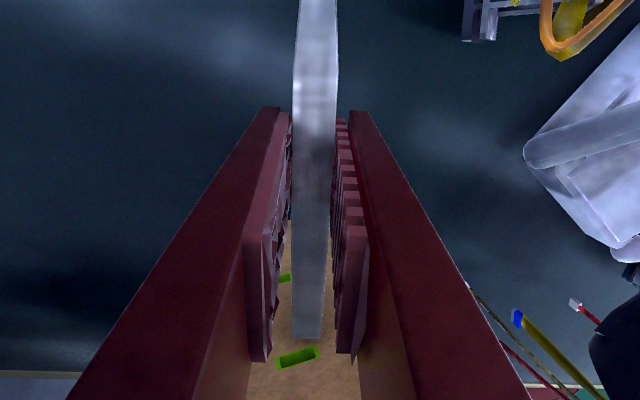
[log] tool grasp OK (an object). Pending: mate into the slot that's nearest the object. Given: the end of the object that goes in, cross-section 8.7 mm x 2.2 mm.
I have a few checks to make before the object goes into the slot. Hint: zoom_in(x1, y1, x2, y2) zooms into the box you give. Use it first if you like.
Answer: zoom_in(220, 220, 390, 390)
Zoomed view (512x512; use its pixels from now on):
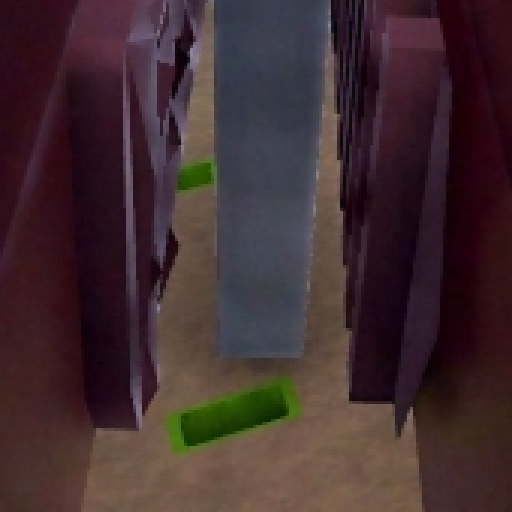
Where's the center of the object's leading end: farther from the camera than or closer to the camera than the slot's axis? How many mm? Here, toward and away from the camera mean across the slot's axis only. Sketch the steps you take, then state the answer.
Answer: Leading end at (260, 349), slot at (233, 414)
Gap along the axis ≈ 1.5 mm
Pushed straight in, it lands at (262, 358)
Its miss has a component of 47.8 px farther from the camera
Scale that way ≈ 8.75 px/mm
Offset = 47.8 / 8.75 = 5.5 mm
=> farther, 5.5 mm
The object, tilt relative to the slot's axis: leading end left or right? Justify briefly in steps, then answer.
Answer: Leading end at (260, 349)
30 mm back along its center line: (271, 116)
If it were straight, that would be at (219, 113)
The difference has a component of 50.1 px right
At about 11.88 px/mm, that's 50.1 / 11.88 = 4.2 mm
Its back end leans asin(4.2 / 30) = 8° that way, so its leading end points left
=> left
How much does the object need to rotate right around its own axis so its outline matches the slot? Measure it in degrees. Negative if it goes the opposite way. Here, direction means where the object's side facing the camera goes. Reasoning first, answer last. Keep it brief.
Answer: Across its leading end, its midline runs from (217, 348) to (303, 349)
Matched to the slot, that would run from (218, 357) to (301, 340)
So it's rolled about 15° left
=> 15
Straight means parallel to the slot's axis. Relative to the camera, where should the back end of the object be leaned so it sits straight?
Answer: Away from the camera
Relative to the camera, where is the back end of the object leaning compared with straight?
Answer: Toward the camera
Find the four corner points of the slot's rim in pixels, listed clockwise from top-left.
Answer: (177, 414), (280, 382), (290, 414), (184, 448)
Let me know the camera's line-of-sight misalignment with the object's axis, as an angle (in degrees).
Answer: 38°
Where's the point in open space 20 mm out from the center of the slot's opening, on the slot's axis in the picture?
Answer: (203, 265)
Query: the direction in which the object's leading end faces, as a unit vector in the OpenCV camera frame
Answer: [-0.05, 0.85, 0.52]
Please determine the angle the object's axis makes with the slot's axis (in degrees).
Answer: 8°
